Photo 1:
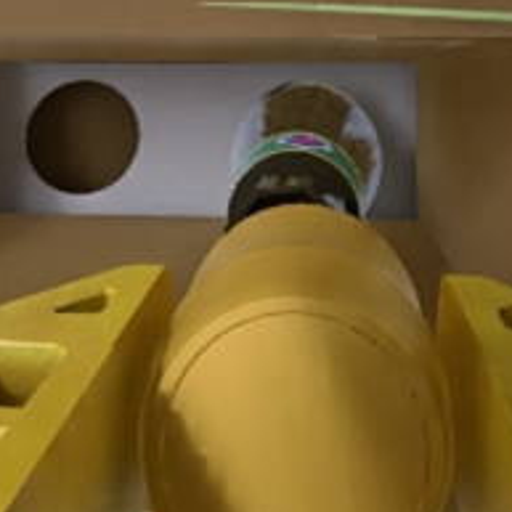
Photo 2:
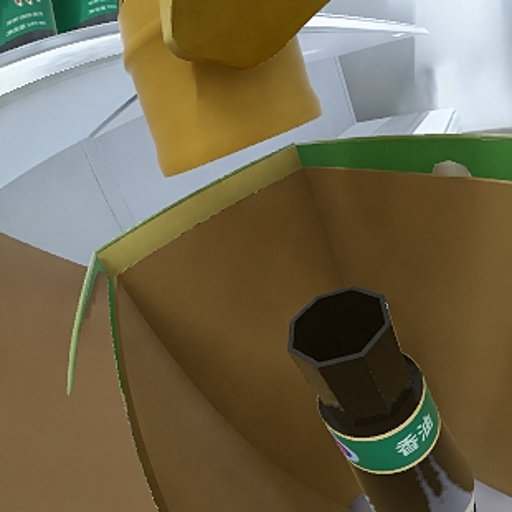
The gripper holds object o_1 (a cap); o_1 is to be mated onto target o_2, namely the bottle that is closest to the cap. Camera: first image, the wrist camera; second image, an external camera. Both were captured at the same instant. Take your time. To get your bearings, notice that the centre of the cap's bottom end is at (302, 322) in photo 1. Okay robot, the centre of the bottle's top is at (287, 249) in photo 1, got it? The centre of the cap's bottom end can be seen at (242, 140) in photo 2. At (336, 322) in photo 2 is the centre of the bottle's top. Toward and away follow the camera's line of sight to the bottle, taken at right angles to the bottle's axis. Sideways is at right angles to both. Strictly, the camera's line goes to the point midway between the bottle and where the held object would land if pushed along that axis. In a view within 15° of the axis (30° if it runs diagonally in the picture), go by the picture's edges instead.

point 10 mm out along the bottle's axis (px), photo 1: (284, 262)
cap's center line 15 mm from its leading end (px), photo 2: (218, 70)
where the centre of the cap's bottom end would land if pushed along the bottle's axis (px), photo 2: (320, 319)
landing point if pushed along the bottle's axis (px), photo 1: (310, 241)
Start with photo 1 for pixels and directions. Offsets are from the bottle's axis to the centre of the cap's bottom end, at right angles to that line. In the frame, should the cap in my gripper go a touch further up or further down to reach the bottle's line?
down
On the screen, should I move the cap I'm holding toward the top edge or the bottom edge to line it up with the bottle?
bottom
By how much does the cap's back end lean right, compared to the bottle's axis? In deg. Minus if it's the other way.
0.5
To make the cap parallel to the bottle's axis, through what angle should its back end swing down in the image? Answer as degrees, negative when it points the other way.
-1.3
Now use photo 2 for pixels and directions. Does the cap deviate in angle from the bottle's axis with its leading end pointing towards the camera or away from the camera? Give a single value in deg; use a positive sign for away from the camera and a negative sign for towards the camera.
-0.9
